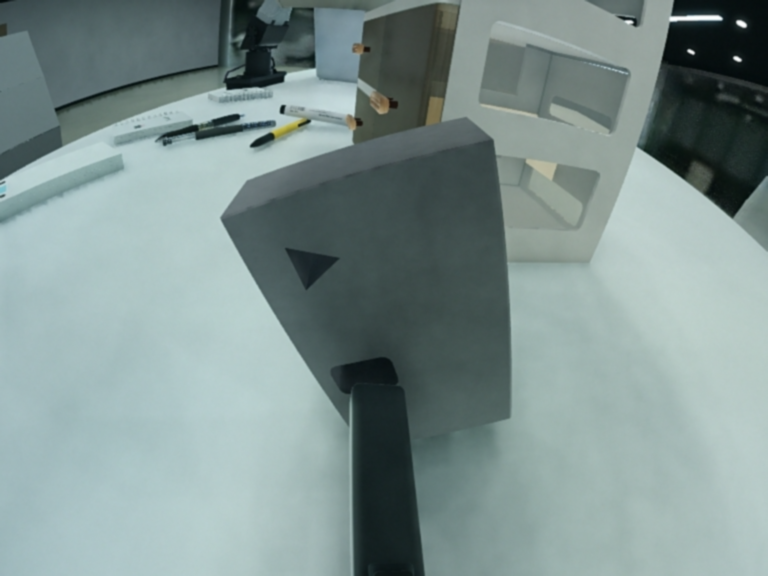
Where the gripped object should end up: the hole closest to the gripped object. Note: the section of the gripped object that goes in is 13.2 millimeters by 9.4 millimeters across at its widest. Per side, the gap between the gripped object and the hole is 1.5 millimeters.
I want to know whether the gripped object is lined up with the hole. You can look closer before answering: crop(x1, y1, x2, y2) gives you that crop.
crop(260, 290, 540, 570)
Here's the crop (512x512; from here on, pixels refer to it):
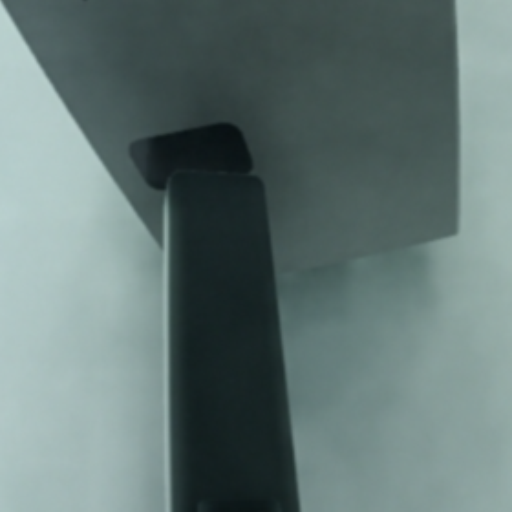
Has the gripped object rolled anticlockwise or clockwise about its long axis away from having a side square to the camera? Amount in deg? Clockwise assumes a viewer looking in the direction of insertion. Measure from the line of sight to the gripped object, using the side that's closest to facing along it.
Clockwise, 8 deg
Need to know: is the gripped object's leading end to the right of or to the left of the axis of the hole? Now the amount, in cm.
Right, 0.29 cm
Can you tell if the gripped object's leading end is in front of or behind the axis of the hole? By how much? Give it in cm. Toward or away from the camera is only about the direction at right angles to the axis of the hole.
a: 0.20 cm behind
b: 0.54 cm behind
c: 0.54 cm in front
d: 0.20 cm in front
a
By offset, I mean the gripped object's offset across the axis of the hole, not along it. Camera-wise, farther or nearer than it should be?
Farther
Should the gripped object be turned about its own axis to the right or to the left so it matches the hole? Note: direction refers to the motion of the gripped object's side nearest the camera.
Left
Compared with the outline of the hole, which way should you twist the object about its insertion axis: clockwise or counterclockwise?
Twist it counterclockwise.
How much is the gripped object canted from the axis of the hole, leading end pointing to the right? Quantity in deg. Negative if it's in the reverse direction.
0
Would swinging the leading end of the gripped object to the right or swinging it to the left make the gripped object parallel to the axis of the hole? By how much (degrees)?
0 deg
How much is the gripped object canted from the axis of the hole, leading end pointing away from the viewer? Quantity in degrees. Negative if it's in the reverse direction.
1
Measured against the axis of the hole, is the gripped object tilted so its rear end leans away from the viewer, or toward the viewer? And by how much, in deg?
Toward, 1 deg
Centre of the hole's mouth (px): [191, 158]
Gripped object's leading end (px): [213, 186]
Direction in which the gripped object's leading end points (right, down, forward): [-0.05, -0.60, 0.80]
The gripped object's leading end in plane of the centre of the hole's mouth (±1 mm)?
No
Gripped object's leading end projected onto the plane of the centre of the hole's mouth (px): [212, 166]
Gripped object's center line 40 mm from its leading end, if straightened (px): [225, 475]
